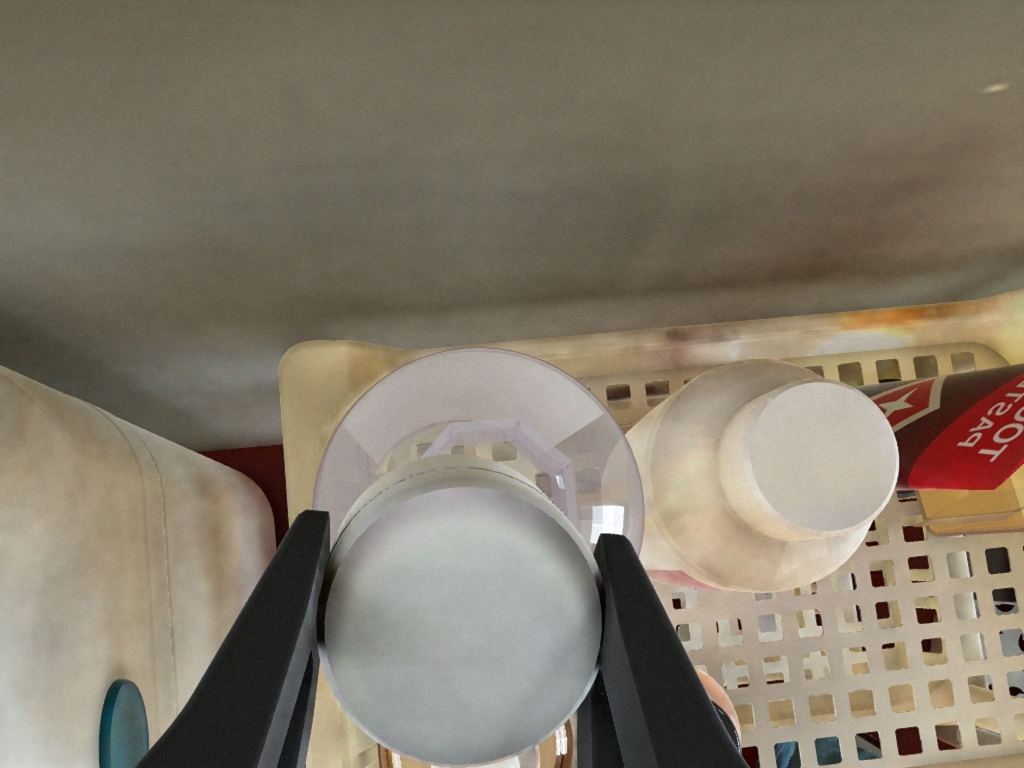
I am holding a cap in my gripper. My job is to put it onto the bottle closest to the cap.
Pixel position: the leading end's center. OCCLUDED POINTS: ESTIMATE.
(453, 578)
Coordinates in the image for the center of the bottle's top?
(492, 504)
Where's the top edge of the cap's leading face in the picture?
(455, 453)
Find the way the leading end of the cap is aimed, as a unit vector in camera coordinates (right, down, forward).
[-0.10, 0.00, 1.00]
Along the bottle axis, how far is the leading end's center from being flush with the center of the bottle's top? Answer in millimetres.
Unclear when looking along the axis: about 11 to 27 mm. A look from the side would settle it.
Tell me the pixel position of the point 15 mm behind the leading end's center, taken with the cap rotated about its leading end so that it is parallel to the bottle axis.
(454, 579)
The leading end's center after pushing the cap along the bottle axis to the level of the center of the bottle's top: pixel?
(452, 576)
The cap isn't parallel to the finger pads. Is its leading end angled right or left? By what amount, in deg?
1° left
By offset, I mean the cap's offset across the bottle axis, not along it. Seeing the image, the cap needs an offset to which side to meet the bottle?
The right
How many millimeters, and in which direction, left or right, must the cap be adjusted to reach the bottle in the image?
5.9 mm, right
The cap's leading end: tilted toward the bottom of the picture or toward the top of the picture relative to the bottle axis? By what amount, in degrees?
10° up
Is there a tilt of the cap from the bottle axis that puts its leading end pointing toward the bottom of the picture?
No
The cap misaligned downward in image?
Yes
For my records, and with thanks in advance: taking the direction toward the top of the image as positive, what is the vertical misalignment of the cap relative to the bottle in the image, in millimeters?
-10.6 mm
